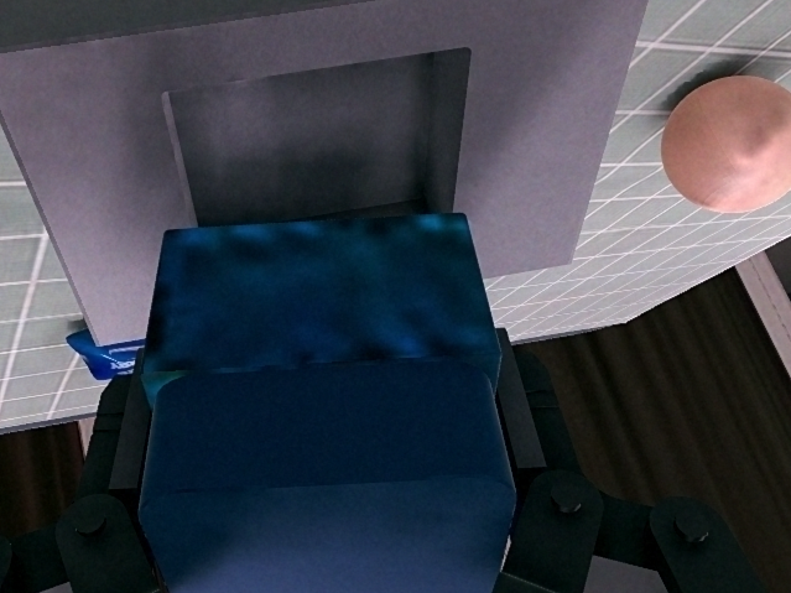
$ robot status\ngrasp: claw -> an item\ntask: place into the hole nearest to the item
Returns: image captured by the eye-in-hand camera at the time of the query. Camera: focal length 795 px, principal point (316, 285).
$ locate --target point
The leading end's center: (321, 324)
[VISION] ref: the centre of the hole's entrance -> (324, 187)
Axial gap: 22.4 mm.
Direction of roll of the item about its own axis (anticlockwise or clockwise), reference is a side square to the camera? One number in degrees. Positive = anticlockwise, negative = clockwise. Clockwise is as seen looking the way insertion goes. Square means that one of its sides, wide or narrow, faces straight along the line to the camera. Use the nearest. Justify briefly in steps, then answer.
Across its leading end, its midline runs from (187, 331) to (456, 316)
Square to the camera, that would run from (187, 329) to (456, 318)
So it's rolled about 1° anticlockwise
=> 1
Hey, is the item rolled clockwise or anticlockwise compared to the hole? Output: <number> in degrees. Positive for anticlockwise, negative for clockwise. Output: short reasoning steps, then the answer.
Across its leading end, its midline runs from (187, 331) to (456, 316)
Matched to the hole, that would run from (187, 331) to (456, 316)
So it's rolled about 0°
=> 0
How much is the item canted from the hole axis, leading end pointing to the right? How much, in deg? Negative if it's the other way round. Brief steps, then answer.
Leading end at (321, 324)
50 mm back along its center line: (330, 518)
If it were straight, that would be at (370, 524)
The difference has a component of 36.2 px to the left
At about 5.25 px/mm, that's 36.2 / 5.25 = 6.9 mm
Its tail end leans asin(6.9 / 50) = 8° that way, so its leading end points to the right
=> 8
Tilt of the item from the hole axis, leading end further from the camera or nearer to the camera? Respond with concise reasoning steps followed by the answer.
If it were straight, the item would be seen about 53° from end-on
It's seen about 47° from end-on
Its tail end leans 53 - 47 = 6° nearer to the camera, so its leading end points further from the camera
=> further
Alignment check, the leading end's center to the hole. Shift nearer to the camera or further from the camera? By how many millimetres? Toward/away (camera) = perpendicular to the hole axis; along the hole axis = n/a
nearer, 20.8 mm
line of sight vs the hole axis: 43°
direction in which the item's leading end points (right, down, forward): [-0.03, -0.70, 0.72]
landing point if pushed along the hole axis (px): (305, 255)
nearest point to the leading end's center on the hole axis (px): (344, 256)
